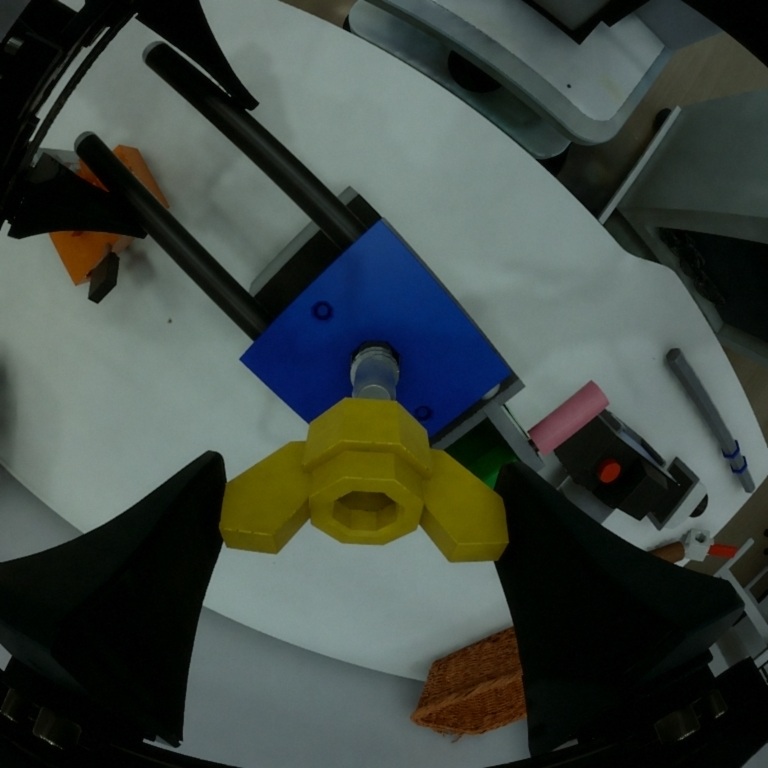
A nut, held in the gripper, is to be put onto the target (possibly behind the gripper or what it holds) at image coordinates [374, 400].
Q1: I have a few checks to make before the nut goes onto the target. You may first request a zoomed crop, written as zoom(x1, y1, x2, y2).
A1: zoom(220, 290, 460, 530)
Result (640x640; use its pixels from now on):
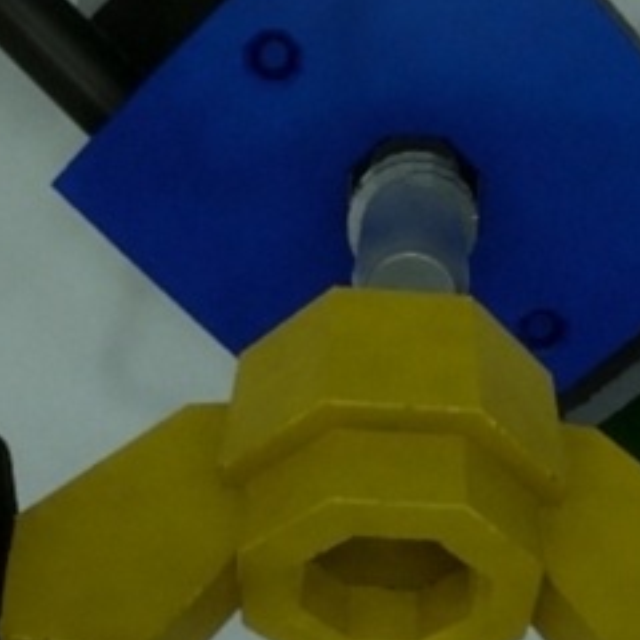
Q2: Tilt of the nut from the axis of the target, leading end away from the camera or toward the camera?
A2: Toward
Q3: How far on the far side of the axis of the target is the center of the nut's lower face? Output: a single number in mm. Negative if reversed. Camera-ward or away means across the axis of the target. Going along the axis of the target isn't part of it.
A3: 2
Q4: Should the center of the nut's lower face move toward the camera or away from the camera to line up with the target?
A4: Toward
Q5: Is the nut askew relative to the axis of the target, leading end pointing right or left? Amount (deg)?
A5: Left, 1°
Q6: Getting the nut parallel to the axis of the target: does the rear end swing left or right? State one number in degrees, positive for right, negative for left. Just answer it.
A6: -1
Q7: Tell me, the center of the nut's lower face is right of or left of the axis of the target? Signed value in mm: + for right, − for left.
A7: -2
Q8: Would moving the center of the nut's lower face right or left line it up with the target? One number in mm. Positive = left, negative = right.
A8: -2
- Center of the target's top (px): (410, 295)
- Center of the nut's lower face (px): (391, 409)
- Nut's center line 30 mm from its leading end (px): (387, 627)
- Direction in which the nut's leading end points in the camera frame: [-0.02, -0.55, 0.83]
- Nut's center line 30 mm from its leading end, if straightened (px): (382, 590)
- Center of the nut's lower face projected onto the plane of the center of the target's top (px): (397, 310)
